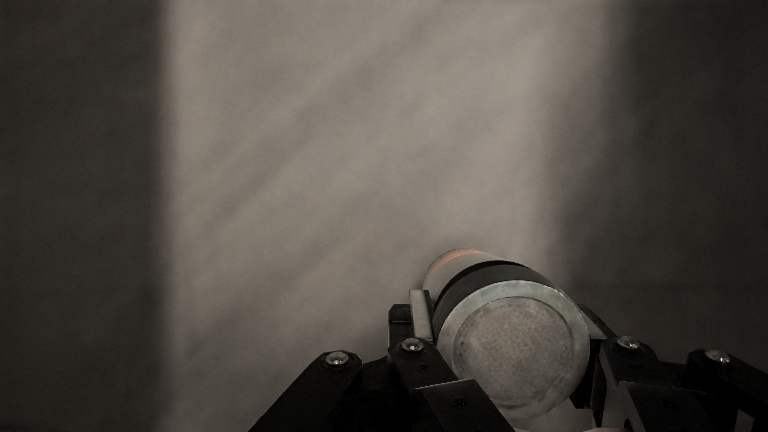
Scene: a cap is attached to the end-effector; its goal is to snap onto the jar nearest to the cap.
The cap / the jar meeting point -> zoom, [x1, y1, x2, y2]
[360, 162, 630, 432]
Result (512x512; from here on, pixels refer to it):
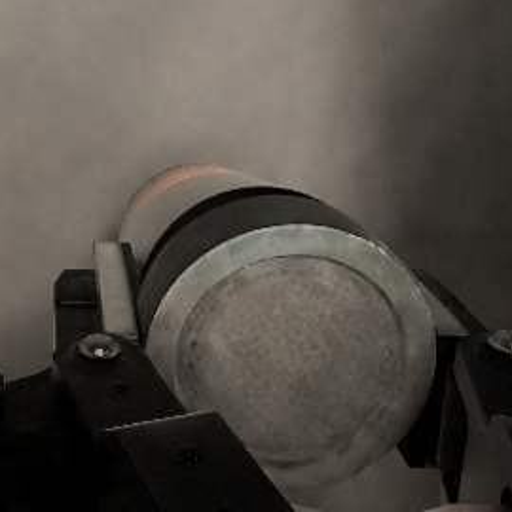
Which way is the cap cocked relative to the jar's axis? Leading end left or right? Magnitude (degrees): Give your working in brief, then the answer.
Leading end at (267, 322)
10 mm back along its center line: (285, 355)
If it were straight, that would be at (281, 337)
The difference has a component of 4.3 px right
At about 7.23 px/mm, that's 4.3 / 7.23 = 0.6 mm
Its tail end leans asin(0.6 / 10) = 3° that way, so its leading end points left
So: 3° left
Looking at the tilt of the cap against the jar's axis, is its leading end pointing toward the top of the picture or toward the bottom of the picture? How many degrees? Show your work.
Leading end at (267, 322)
10 mm back along its center line: (285, 355)
If it were straight, that would be at (281, 337)
The difference has a component of 17.8 px toward the bottom of the picture
At about 7.19 px/mm, that's 17.8 / 7.19 = 2.5 mm
Its tail end leans asin(2.5 / 10) = 14° that way, so its leading end points toward the top of the picture
So: 14° up
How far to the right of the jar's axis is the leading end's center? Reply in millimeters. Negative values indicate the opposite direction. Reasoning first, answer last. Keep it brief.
Leading end at (267, 322), jar at (262, 314)
Gap along the axis ≈ 6.5 mm
Pushed straight on, it lands at (259, 313)
Its miss has a component of 2.7 px left
Scale that way ≈ 6.41 px/mm
Offset = 2.7 / 6.41 = 0.4 mm
So: -0.4
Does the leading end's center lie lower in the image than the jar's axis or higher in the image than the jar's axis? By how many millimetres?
0.1 mm higher
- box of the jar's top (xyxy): [134, 185, 393, 443]
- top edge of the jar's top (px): (261, 185)
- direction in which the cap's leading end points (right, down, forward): [-0.01, -0.22, 0.97]
